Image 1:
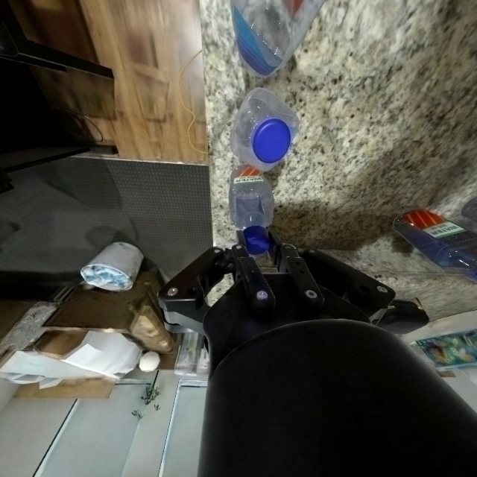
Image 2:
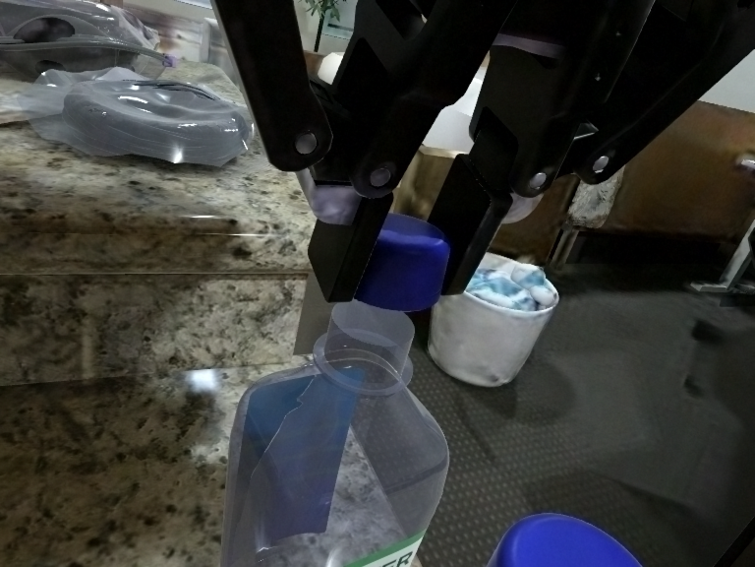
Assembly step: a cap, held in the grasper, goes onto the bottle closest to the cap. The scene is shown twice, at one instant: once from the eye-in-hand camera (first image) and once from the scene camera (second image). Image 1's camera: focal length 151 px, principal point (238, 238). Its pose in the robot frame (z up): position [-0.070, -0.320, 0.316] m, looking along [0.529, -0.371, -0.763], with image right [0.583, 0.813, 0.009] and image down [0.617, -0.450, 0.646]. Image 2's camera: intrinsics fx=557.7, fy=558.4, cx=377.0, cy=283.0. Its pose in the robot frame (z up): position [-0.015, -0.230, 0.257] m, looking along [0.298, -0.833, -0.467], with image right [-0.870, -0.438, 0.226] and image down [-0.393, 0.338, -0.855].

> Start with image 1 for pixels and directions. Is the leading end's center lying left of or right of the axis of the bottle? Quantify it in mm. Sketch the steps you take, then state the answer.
Leading end at (254, 235), bottle at (255, 229)
Gap along the axis ≈ 11.8 mm
Pushed straight on, it lands at (253, 229)
Its miss has a component of 1.7 px left
Scale that way ≈ 0.83 px/mm
Offset = 1.7 / 0.83 = 2.0 mm
So: Left, 2.0 mm
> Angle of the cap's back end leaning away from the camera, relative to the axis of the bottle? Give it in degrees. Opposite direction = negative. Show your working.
If it were straight, the cap would be seen about 40° from end-on
It's seen about 44° from end-on
Its back end leans 44 - 40 = 4° away from the camera, so its leading end points toward the camera
So: 4
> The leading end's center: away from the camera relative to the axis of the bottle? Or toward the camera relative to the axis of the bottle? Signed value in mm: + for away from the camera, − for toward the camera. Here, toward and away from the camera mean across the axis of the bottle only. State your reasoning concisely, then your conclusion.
Image 1: leading end at (254, 235), bottle at (255, 229)
Image 2: leading end at (388, 286), bottle at (373, 320)
Let g be the gap along the axis, d the offset away from image 1's camera, and s the offset to the right in image 1
s ≈ -2.1 mm
In image 1 it looks 7.2 mm out along the axis: 0.61 g + 0.8 d + 0.01 s = 7.2
In image 2 it looks 10.8 mm out along the axis: 0.85 g + 0.36 d - 0.38 s = 10.8
Solving: g = 11.7 mm, d = 0.1 mm
So: 0.1
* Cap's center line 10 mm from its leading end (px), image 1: (255, 241)
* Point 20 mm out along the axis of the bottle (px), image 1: (256, 240)
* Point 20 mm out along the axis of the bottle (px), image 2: (389, 262)
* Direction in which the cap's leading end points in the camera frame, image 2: [-0.17, 0.88, 0.43]
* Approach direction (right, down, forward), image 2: [-0.23, 0.85, 0.47]
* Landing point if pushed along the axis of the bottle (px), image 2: (378, 319)
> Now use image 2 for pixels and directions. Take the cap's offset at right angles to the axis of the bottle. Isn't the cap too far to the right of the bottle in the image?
Yes
